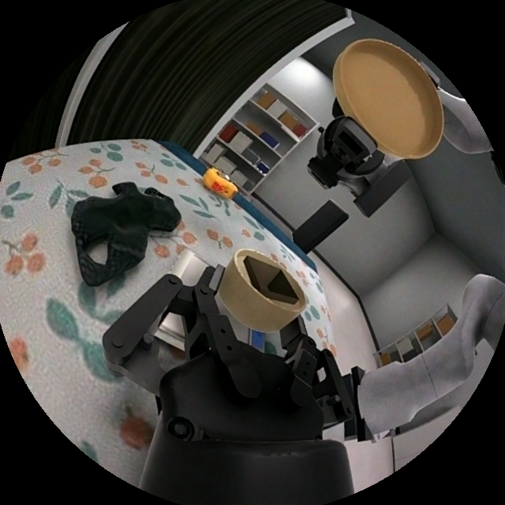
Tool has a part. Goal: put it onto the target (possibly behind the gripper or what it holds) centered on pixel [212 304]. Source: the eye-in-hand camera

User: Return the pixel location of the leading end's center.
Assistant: (252, 301)
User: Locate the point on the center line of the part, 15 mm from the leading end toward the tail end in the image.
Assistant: (263, 289)
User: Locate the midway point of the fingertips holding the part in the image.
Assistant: (254, 295)
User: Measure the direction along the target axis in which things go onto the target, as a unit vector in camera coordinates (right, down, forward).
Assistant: [-0.65, 0.61, 0.45]
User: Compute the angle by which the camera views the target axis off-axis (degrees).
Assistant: 43
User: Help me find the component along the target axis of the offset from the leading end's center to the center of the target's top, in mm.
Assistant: 39.3
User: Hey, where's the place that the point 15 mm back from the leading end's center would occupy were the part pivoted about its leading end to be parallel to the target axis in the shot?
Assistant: (265, 292)
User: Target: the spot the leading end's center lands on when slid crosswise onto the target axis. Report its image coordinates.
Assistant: (237, 283)
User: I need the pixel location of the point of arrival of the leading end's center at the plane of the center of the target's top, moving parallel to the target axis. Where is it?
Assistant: (226, 319)
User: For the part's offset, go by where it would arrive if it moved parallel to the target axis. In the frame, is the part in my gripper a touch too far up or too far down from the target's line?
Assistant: down
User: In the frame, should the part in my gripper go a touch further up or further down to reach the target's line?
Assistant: up
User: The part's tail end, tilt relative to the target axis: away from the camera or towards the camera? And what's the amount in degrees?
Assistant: 4° away
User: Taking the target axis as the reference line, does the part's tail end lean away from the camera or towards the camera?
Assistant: Away
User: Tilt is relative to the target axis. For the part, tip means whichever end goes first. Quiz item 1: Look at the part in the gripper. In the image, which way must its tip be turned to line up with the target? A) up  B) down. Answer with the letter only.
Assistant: A
